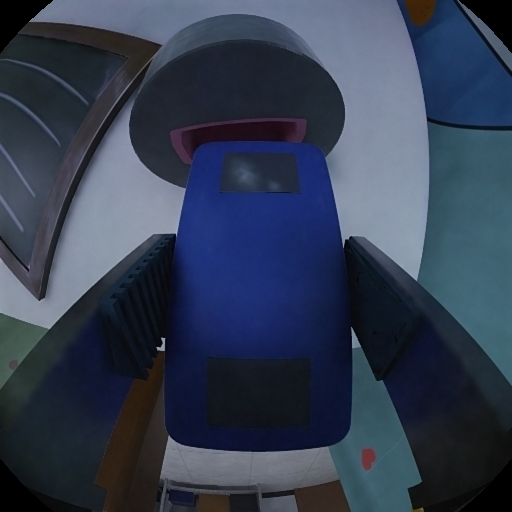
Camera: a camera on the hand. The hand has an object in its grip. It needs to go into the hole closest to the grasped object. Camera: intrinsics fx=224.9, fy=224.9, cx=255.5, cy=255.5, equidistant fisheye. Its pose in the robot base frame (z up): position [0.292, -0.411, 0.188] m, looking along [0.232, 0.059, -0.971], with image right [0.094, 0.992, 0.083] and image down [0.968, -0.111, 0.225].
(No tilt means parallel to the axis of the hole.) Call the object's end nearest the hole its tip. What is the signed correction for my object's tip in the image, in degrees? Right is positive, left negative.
-7°
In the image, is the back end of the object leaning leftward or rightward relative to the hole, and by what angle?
Leftward, 7°
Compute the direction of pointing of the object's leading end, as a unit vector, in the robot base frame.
[-0.82, 0.13, -0.56]
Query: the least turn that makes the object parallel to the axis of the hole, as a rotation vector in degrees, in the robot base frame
[-4, 7, 7]
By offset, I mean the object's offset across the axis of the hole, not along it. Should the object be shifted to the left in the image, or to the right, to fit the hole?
It should be shifted to the left.
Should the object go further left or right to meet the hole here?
left
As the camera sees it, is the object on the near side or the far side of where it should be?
the near side
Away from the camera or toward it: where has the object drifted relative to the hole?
Toward it
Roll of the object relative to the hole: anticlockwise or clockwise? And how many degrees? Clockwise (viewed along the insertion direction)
Anticlockwise, 1 degree
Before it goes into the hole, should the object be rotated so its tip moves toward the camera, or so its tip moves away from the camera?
It should be rotated so its tip moves toward the camera.
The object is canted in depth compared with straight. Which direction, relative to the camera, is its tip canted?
Away from the camera
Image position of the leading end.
(259, 156)
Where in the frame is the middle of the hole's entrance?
(239, 140)
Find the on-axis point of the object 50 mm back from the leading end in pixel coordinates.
(259, 258)
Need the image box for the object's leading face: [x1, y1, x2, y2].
[204, 138, 313, 173]
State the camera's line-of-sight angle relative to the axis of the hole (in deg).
46 degrees
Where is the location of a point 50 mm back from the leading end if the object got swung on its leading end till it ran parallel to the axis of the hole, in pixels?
(276, 262)
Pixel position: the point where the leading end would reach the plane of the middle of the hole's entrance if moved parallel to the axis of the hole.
(255, 135)
